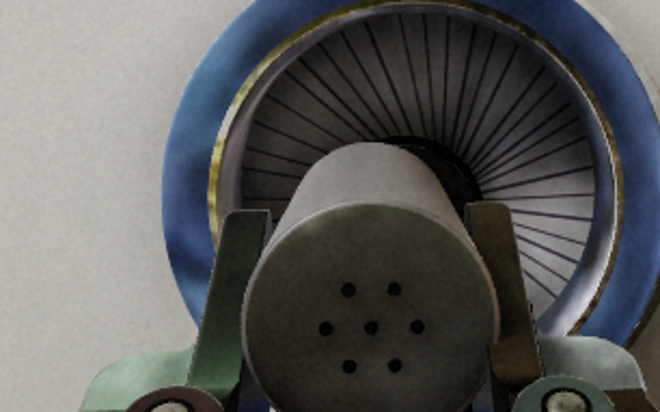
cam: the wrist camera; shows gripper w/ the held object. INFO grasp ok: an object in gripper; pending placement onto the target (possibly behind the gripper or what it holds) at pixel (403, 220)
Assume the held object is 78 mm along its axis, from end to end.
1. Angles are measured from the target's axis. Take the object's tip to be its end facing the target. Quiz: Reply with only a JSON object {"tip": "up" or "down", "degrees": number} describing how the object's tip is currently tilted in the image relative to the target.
{"tip": "up", "degrees": 2}
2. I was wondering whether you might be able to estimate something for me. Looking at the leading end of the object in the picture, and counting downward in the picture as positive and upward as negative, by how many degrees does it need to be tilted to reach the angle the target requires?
+2°
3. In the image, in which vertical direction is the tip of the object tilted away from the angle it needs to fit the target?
Up
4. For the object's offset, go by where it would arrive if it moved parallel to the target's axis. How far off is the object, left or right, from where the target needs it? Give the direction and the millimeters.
6.5 mm left
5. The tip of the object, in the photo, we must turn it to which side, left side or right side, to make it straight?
right
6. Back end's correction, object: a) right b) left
b
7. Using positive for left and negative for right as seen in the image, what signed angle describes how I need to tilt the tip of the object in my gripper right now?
-3°
